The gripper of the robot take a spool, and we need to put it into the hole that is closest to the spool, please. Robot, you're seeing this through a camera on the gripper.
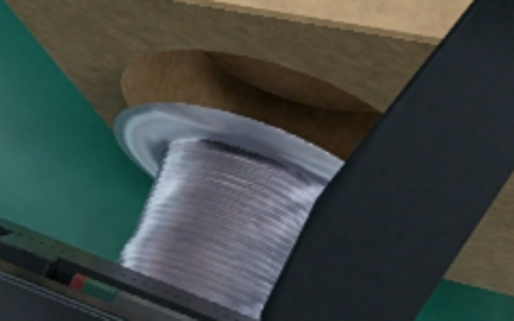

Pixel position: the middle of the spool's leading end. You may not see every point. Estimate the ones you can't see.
(253, 180)
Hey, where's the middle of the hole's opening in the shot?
(270, 137)
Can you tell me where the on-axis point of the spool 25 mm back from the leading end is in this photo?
(213, 280)
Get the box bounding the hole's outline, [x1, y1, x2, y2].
[121, 49, 425, 202]
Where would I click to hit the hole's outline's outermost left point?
(120, 86)
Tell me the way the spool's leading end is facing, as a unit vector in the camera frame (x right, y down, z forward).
[0.34, -0.90, 0.28]
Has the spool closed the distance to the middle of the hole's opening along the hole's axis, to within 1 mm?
No
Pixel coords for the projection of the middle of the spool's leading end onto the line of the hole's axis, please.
(260, 166)
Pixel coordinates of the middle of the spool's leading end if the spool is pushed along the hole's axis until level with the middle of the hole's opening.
(262, 153)
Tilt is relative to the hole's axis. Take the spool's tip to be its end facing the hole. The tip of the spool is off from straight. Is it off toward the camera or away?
away
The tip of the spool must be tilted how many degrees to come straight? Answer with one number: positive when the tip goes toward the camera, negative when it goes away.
+1.6°
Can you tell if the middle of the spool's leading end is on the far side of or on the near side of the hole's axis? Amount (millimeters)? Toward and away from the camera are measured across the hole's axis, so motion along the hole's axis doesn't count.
Far side, 10.5 mm
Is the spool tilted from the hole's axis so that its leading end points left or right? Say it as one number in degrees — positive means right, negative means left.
2.9
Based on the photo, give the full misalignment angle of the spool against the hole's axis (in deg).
3.3 degrees
